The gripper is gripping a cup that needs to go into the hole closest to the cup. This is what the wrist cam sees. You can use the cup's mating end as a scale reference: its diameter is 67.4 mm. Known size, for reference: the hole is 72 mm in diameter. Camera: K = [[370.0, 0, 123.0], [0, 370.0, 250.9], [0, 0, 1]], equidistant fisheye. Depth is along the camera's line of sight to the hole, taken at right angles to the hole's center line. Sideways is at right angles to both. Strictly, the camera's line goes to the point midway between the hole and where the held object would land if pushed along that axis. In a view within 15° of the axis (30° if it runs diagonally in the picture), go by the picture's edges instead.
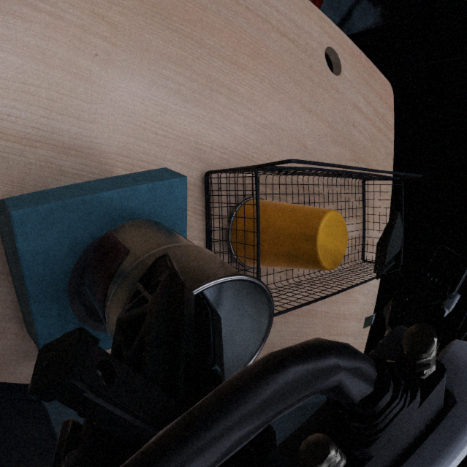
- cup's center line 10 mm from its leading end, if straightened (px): (141, 273)
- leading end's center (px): (134, 266)
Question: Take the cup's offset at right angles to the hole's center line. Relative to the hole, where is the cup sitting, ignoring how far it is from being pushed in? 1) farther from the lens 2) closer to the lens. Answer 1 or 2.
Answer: 2
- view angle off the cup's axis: 38°
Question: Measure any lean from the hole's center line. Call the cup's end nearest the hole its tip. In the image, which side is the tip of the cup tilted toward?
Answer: Right
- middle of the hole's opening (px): (126, 282)
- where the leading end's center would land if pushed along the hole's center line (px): (121, 254)
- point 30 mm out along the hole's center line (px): (146, 304)
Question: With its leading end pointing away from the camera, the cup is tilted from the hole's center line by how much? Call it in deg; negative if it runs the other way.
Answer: 0
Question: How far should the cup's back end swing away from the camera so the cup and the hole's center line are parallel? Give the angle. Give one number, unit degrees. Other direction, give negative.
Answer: 0
